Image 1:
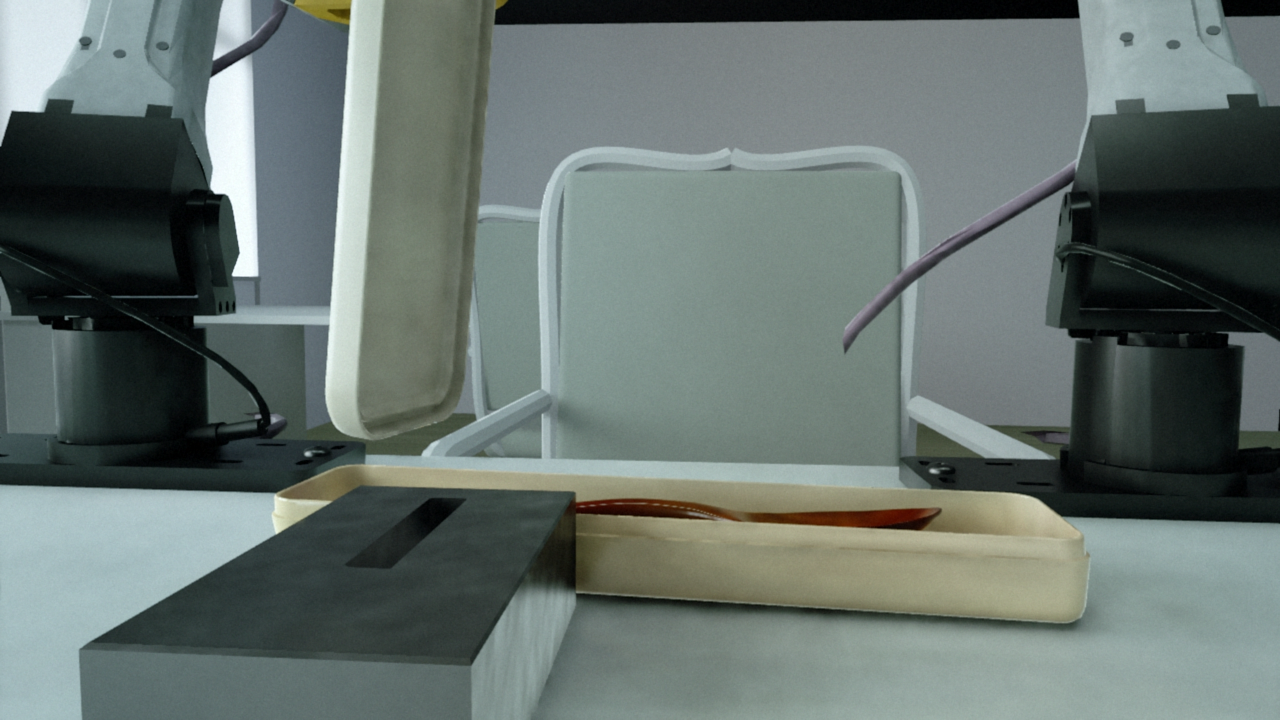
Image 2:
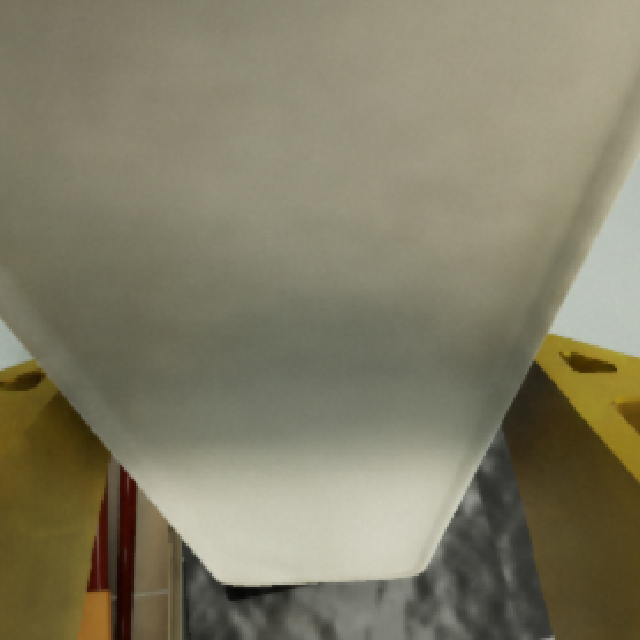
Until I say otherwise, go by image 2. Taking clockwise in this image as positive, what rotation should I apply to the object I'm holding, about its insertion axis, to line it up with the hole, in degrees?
-7.4°
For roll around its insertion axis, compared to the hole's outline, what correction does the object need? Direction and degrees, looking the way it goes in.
Counterclockwise 7.4°
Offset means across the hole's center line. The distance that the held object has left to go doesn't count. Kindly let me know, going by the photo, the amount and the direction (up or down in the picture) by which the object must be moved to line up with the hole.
Up, 2.8 mm
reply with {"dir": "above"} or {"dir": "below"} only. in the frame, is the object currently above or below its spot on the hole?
{"dir": "below"}
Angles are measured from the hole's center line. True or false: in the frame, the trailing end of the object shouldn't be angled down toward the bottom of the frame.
False
